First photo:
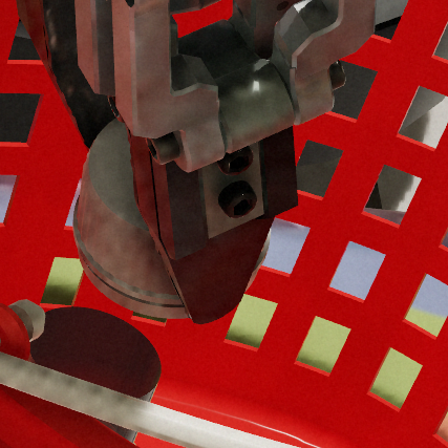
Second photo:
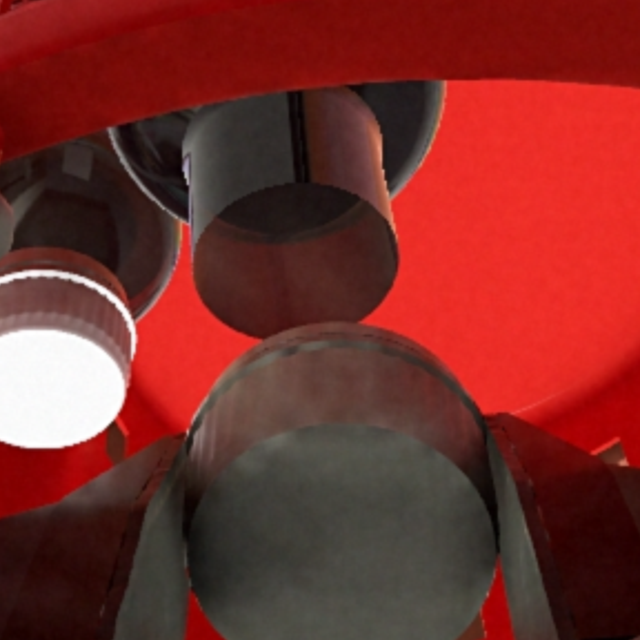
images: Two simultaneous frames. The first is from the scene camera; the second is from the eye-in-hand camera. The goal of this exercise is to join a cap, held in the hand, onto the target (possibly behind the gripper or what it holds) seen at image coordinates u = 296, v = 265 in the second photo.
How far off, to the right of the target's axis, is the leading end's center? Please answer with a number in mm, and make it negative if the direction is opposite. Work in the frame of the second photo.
1.7
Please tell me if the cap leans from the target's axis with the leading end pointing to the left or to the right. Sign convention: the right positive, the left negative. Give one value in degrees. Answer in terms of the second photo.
3
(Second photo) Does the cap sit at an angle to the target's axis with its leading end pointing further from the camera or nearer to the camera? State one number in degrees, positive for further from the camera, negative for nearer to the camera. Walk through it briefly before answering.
If it were straight, the cap would be seen about 47° from end-on
It's seen about 31° from end-on
Its tail end leans 47 - 31 = 16° nearer to the camera, so its leading end points further from the camera
=> 16
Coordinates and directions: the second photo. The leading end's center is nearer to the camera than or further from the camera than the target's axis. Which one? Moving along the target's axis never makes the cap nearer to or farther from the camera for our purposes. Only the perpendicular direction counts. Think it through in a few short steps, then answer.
The second photo: leading end at (337, 449), target at (296, 265)
The first photo: leading end at (169, 249), target at (94, 353)
Let g be the gap along the axis, d the offset away from the second photo's camera, and s the offset to the right in the second photo
s ≈ 1.7 mm
In the second photo it looks 18.5 mm out along the axis: 0.65 g + 0.76 d - 0.01 s = 18.5
In the first photo it looks 5.0 mm across the axis (right is positive): 0.73 d - 0.68 s = 5.0
Solving: g = 18.6 mm, d = 8.4 mm
=> Further
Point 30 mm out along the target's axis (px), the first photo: (150, 207)
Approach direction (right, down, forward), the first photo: [-0.32, 0.76, 0.56]
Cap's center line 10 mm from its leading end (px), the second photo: (339, 504)
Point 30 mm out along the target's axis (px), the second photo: (323, 478)
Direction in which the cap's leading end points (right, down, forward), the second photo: [0.01, -0.40, 0.92]
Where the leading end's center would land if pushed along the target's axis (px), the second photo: (319, 322)
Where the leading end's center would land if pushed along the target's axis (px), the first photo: (134, 339)
